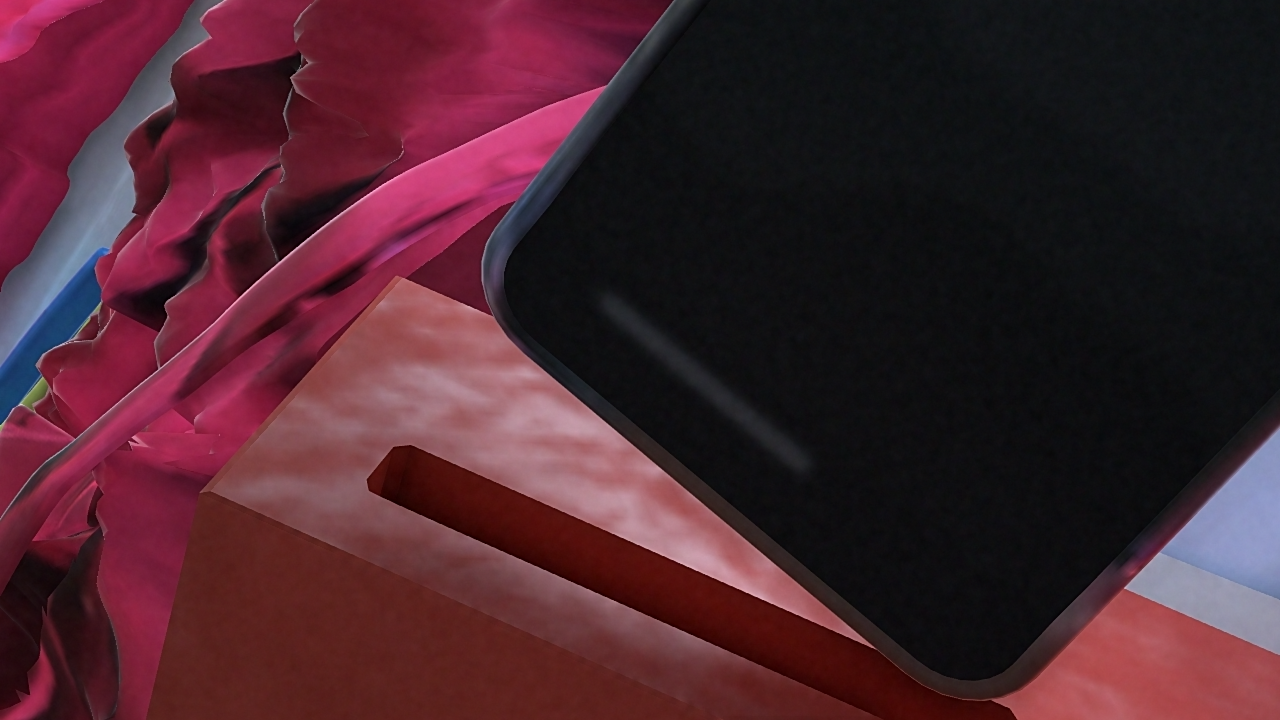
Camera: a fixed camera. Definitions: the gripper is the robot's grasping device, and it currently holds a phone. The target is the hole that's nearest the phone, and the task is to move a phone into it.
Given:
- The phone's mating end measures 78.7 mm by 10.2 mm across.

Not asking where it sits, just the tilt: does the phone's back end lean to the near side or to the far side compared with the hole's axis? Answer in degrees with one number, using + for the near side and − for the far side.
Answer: -7
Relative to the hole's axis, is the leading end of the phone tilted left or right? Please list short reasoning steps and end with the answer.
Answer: Leading end at (721, 504)
50 mm back along its center line: (1000, 189)
If it were straight, that would be at (850, 134)
The difference has a component of 160.8 px right
At about 9.43 px/mm, that's 160.8 / 9.43 = 17.1 mm
Its back end leans asin(17.1 / 50) = 20° that way, so its leading end points left
Answer: Left
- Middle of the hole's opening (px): (690, 600)
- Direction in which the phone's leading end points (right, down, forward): [-0.59, 0.69, 0.42]
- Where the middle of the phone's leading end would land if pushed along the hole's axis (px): (688, 600)
